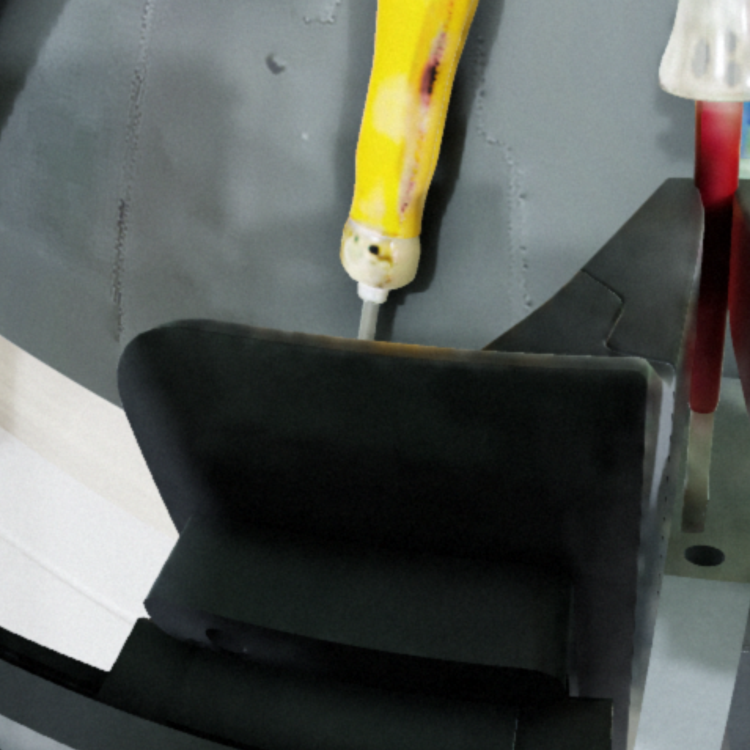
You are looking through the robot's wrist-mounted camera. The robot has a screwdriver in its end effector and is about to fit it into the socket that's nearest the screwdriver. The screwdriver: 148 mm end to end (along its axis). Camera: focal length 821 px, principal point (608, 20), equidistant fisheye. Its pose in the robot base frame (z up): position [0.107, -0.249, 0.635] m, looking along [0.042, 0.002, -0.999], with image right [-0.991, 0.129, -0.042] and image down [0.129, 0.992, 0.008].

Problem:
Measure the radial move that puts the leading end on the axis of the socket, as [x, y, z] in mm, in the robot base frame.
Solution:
[-1.8, 0.3, 3.5]

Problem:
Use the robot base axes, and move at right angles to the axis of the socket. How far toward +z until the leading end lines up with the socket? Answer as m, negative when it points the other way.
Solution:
0.0035

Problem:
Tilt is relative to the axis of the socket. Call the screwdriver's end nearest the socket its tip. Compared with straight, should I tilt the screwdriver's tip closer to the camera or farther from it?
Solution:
Closer to the camera.

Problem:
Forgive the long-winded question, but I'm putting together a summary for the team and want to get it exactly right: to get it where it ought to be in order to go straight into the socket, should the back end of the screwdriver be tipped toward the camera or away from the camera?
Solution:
Away

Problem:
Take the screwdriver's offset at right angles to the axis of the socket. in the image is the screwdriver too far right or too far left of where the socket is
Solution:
too far left

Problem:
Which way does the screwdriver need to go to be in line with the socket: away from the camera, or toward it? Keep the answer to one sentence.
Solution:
It needs to go toward the camera.

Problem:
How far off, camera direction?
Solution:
3.3 mm too far from the camera.

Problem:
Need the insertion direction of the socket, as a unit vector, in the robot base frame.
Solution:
[0.18, 0.98, 0.00]

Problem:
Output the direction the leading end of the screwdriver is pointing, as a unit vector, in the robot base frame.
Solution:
[0.16, 0.99, -0.04]

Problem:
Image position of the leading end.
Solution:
(692, 532)

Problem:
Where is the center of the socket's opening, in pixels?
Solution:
(704, 555)

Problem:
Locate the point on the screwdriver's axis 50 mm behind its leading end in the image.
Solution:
(715, 219)

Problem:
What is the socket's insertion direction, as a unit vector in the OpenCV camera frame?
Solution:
[-0.05, 1.00, 0.01]

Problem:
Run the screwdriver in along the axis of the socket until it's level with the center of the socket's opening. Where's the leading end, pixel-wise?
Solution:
(690, 541)

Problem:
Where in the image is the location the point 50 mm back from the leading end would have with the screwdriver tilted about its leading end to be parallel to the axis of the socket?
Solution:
(724, 215)

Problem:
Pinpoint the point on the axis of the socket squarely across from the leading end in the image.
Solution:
(705, 546)

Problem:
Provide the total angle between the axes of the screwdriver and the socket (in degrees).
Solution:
2.9°
